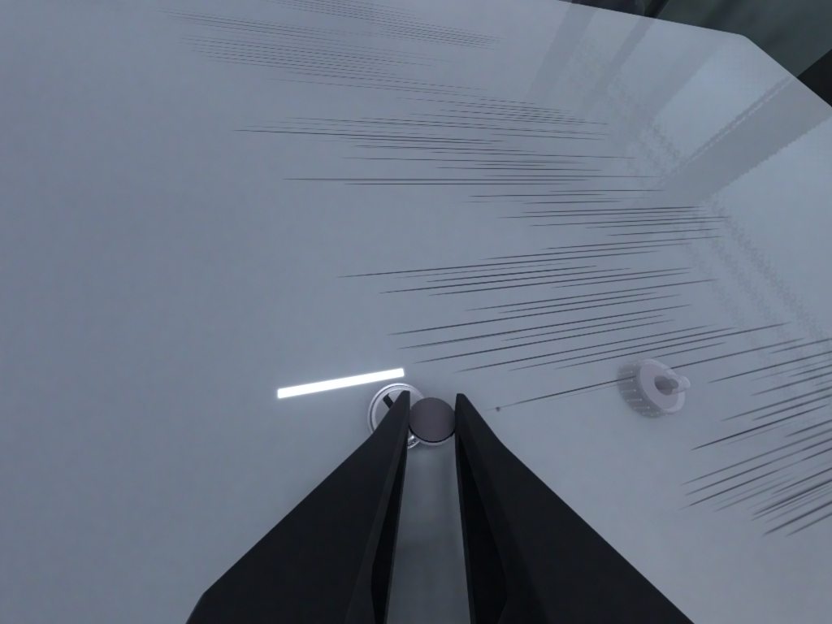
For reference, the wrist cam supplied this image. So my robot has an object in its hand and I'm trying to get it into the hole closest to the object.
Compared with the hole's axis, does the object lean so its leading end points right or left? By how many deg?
Unclear from this view: probably between 17° left and 17° right. I'd look again from closer, or from another side.

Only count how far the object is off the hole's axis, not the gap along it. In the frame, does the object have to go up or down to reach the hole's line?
It has to go up in the frame.

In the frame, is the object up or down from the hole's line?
It's down from the line in the frame.

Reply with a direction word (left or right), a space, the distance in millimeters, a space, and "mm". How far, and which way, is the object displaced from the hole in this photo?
right 11.7 mm

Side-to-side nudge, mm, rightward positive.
-11.7 mm

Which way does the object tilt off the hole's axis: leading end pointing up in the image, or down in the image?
Down
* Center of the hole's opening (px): (400, 414)
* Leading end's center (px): (431, 422)
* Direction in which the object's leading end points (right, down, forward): [-0.01, 0.81, 0.59]

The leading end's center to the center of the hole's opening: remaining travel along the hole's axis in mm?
Hard to tell from nearly end-on: roughly 5 to 18 mm. A look from the side would settle it.
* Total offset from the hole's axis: 12.1 mm
